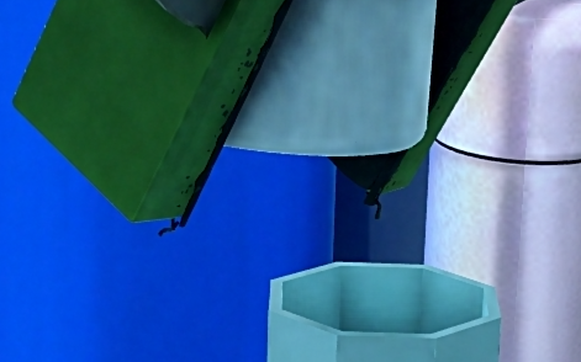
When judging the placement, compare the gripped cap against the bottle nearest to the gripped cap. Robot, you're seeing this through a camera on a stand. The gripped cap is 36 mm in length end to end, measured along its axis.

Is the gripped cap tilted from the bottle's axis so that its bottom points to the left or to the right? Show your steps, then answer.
Bottom at (278, 129)
10 mm back along its center line: (285, 45)
If it were straight, that would be at (280, 46)
The difference has a component of 4.7 px to the right
At about 8.56 px/mm, that's 4.7 / 8.56 = 0.5 mm
Its upper end leans asin(0.5 / 10) = 3° that way, so its bottom points to the left
=> Left
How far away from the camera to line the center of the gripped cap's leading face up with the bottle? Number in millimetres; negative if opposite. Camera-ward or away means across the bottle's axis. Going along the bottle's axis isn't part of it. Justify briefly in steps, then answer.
Bottom at (278, 129), bottle at (384, 297)
Gap along the axis ≈ 18.8 mm
Pushed straight on, it lands at (273, 279)
Its miss has a component of 14.4 px further from the camera
Scale that way ≈ 2.67 px/mm
Offset = 14.4 / 2.67 = 5.4 mm
=> -5.4
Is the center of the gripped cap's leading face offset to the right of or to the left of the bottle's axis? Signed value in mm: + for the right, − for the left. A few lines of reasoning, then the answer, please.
Bottom at (278, 129), bottle at (384, 297)
Gap along the axis ≈ 18.8 mm
Pushed straight on, it lands at (273, 279)
Its miss has a component of 111.4 px to the left
Scale that way ≈ 8.33 px/mm
Offset = 111.4 / 8.33 = 13.4 mm
=> -13.4
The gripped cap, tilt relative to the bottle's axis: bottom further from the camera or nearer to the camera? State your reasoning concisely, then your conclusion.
If it were straight, the gripped cap would be seen about 75° from end-on
It's seen about 80° from end-on
Its upper end leans 80 - 75 = 5° further from the camera, so its bottom points nearer to the camera
=> Nearer
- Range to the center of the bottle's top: 28.3 cm
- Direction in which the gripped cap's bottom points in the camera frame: [-0.10, 0.96, 0.26]
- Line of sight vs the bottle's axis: 71°
